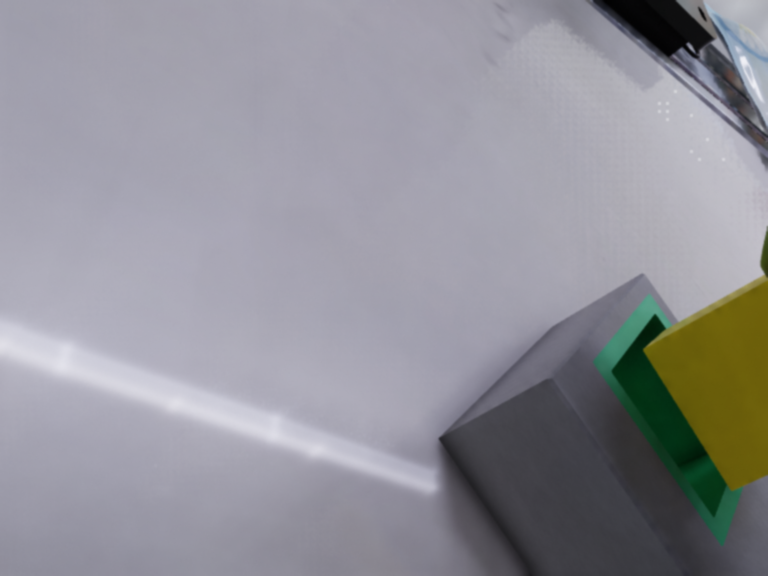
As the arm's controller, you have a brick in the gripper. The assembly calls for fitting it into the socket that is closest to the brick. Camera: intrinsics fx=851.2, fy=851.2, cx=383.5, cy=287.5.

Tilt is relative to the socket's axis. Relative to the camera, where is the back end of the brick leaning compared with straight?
Away from the camera

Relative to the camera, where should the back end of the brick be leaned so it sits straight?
Toward the camera

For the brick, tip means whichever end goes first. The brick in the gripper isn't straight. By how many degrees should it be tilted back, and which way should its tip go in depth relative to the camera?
12°, tip away from the camera

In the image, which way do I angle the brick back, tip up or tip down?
Tip up

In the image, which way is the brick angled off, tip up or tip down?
Tip down

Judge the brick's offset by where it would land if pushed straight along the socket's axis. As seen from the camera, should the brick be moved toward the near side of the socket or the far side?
far
